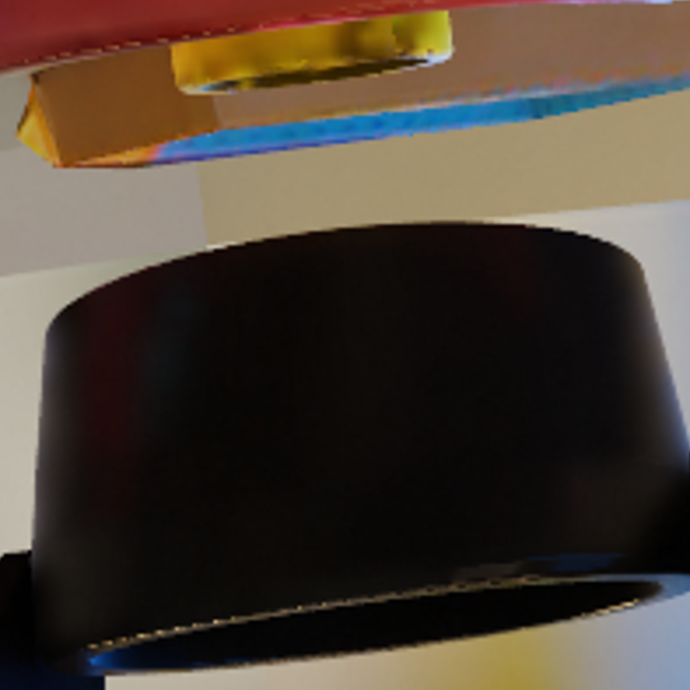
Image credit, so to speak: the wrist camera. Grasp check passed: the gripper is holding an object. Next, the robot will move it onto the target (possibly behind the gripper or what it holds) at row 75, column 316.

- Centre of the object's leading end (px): [350, 313]
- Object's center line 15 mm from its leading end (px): [371, 515]
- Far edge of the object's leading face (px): [356, 377]
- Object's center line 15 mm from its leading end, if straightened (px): [377, 512]
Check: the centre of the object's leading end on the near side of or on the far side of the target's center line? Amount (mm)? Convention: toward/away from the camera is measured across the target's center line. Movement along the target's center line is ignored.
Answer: Unclear from this view: probably between 4.0 mm to the near side and 12.0 mm to the far side. I'd look again from closer, or from another side.
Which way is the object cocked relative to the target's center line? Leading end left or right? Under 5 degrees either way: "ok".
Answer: ok
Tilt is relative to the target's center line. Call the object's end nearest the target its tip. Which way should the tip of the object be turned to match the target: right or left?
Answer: Left
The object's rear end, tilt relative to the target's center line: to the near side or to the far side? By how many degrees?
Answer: 18 degrees to the near side
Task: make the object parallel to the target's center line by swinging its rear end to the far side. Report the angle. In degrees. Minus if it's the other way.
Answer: 18
